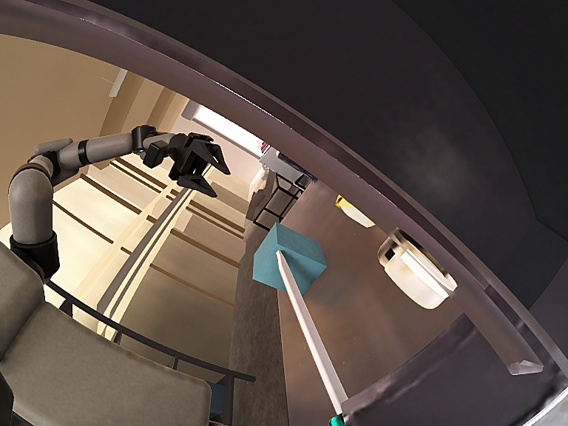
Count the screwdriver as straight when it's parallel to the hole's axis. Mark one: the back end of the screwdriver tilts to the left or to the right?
right

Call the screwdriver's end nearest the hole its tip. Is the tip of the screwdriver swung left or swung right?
It's swung left.

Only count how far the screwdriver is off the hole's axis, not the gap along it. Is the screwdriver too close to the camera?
Yes.

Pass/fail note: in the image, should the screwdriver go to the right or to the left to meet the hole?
To the right

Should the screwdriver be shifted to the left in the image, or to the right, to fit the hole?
It should be shifted to the right.

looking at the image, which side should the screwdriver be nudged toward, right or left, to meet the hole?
right
